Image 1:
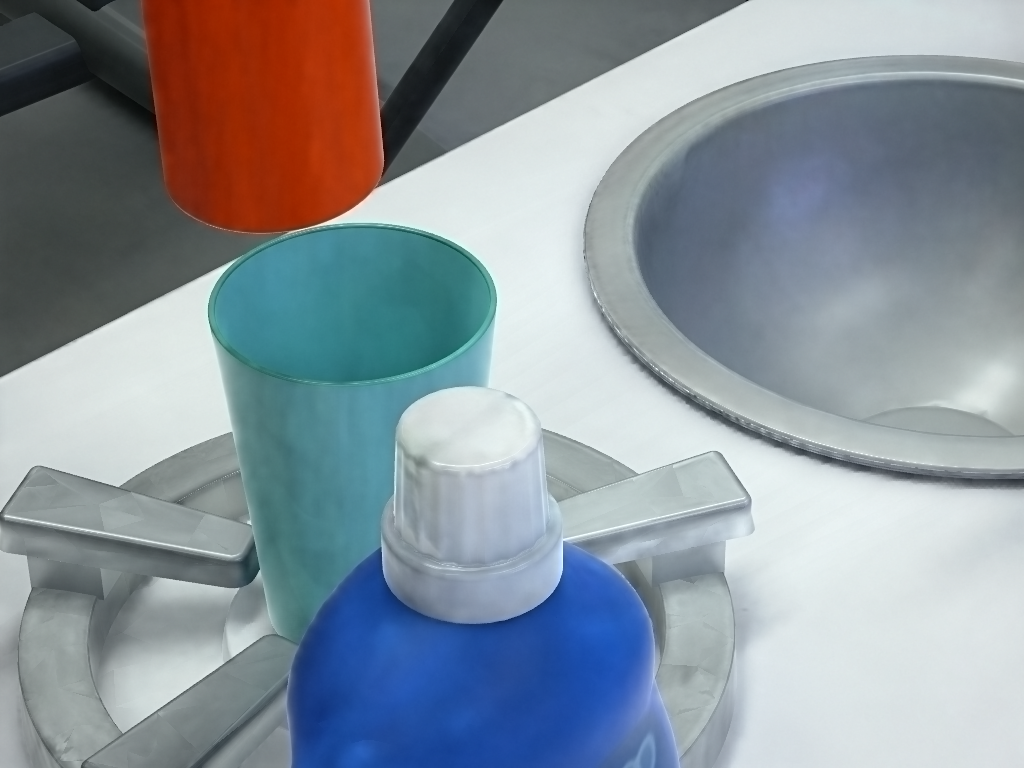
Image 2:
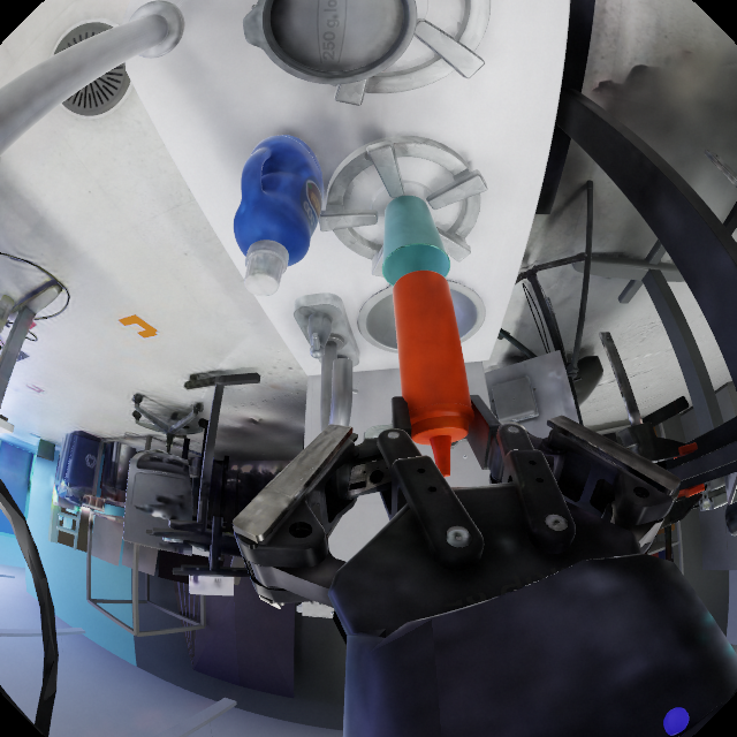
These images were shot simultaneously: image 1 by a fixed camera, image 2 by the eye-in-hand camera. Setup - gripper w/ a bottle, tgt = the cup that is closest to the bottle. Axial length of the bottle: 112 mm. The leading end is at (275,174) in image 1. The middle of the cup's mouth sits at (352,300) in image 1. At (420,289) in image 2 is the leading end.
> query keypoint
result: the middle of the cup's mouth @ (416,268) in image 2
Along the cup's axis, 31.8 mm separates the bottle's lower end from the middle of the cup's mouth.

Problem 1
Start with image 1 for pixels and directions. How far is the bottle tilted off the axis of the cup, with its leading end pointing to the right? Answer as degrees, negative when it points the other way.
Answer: 2
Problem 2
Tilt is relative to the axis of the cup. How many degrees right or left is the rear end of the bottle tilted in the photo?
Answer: 2° left.
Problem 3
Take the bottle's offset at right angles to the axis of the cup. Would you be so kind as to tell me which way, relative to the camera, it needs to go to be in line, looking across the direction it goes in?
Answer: Away from the camera
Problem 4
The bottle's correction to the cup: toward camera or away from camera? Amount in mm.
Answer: Away from camera, 10 mm.
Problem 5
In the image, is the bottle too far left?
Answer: Yes
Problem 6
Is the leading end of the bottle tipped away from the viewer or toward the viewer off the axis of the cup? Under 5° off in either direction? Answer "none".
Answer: none
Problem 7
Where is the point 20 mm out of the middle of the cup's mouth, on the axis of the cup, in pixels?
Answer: (347,200)
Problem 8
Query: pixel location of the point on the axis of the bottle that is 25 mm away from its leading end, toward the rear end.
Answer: (260,39)
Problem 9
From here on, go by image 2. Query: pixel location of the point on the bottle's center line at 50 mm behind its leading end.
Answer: (431,359)
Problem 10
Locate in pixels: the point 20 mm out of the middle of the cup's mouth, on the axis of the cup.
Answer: (419,290)
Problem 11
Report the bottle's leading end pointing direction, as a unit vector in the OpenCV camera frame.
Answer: [-0.02, -0.87, 0.49]
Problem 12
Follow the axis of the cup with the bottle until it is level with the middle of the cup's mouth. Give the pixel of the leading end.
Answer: (415,253)
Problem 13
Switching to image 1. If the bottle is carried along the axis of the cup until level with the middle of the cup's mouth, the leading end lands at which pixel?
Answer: (286,337)
